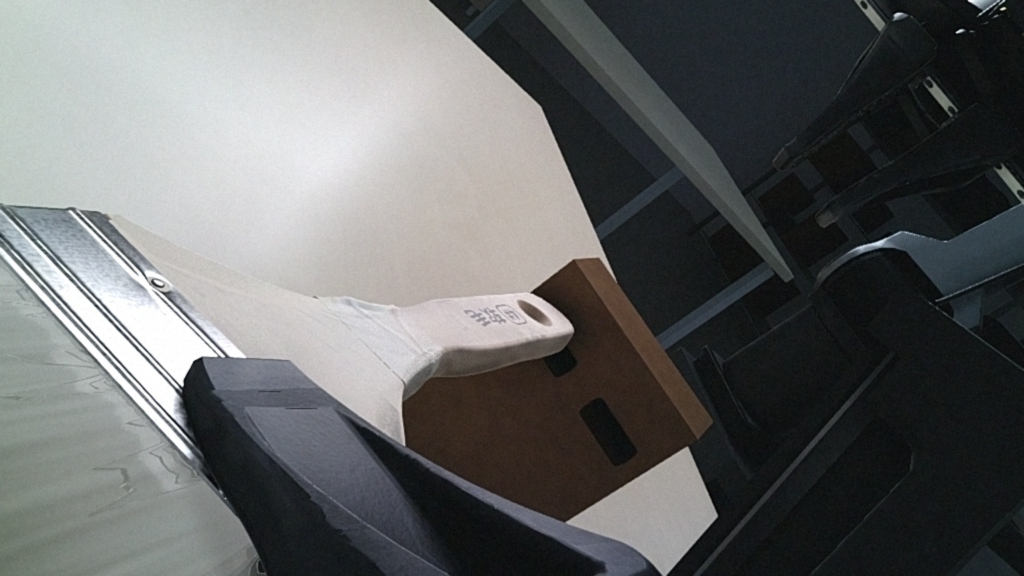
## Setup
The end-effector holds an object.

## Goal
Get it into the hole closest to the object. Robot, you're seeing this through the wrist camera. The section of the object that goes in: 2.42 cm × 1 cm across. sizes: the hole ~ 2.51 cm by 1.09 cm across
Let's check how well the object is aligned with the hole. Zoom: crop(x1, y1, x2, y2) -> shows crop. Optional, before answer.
crop(420, 220, 650, 450)
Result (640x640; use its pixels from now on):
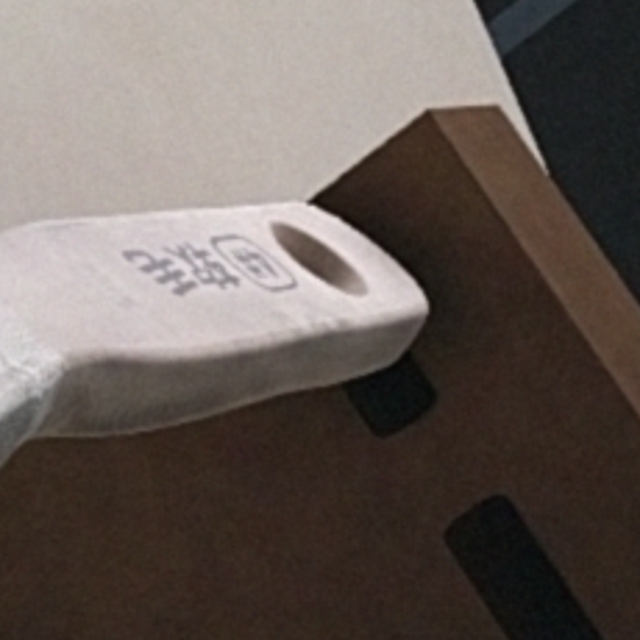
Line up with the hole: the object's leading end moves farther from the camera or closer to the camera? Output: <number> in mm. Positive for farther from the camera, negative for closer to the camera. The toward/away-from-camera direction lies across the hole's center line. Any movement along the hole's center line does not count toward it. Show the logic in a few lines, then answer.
Leading end at (364, 279), hole at (359, 345)
Gap along the axis ≈ 5.2 mm
Pushed straight in, it lands at (378, 275)
Its miss has a component of 38.1 px closer to the camera
Scale that way ≈ 6.97 px/mm
Offset = 38.1 / 6.97 = 5.5 mm
Final answer: 5.5
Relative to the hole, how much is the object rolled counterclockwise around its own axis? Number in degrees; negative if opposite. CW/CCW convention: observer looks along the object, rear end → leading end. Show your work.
Across its leading end, its midline runs from (329, 249) to (400, 308)
Matched to the hole, that would run from (338, 239) to (391, 318)
So it's rolled about 17° counterclockwise
Final answer: 17
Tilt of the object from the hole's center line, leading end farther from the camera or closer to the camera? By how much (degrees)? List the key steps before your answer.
Leading end at (364, 279)
50 mm back along its center line: (206, 310)
If it were straight, that would be at (206, 318)
The difference has a component of 2.3 px closer to the camera
At about 8.13 px/mm, that's 2.3 / 8.13 = 0.3 mm
Its rear end leans asin(0.3 / 50) = 0° that way
Final answer: 0°
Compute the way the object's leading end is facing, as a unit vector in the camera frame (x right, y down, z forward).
[0.40, -0.03, 0.92]
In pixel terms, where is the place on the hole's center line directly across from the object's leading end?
(345, 350)
